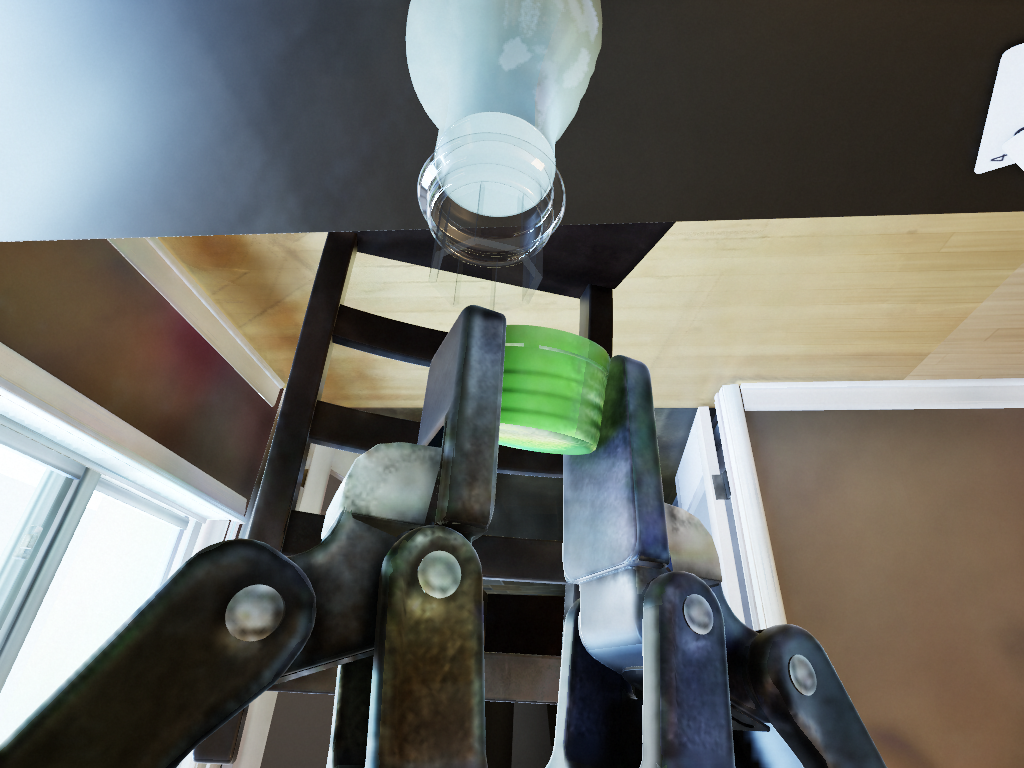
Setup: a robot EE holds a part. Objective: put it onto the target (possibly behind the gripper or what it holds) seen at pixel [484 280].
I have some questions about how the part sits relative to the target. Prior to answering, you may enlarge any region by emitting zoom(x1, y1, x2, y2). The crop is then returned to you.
zoom(360, 160, 690, 490)
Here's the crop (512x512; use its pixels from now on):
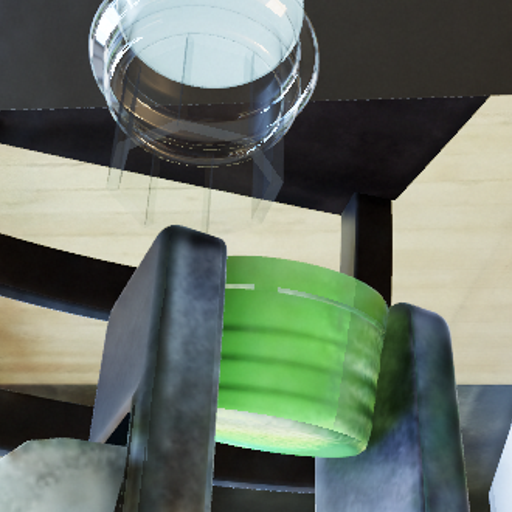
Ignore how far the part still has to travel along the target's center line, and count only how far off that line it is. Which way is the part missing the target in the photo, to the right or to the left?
It's missing it to the right.
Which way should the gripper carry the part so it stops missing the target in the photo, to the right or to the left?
It should carry it to the left.
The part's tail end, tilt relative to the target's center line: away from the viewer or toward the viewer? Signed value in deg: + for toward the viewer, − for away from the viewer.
-17
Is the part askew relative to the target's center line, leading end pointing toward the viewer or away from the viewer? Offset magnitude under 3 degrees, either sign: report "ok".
toward
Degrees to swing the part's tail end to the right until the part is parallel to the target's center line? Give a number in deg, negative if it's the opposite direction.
7
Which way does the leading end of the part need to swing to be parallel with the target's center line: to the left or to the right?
left
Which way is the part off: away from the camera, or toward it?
away
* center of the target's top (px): (193, 186)
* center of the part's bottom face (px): (281, 294)
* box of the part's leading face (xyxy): [177, 254, 388, 327]
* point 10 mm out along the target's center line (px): (187, 255)
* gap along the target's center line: 8 mm
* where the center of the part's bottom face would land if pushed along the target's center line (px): (282, 243)
